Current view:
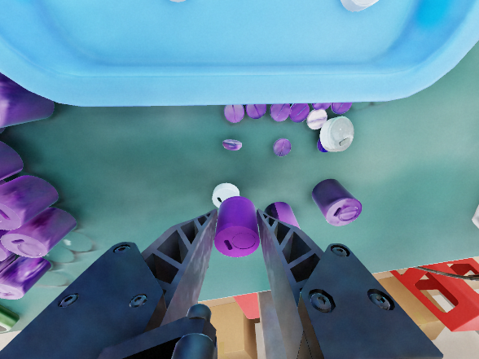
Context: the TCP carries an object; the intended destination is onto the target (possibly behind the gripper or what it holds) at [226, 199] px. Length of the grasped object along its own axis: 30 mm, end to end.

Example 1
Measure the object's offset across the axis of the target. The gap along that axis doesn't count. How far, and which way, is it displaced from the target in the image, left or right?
9 mm right
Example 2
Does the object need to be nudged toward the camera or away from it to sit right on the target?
Away from it
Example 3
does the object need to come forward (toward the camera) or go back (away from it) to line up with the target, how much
back, 3 mm
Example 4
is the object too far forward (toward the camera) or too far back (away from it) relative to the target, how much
too far forward, 3 mm
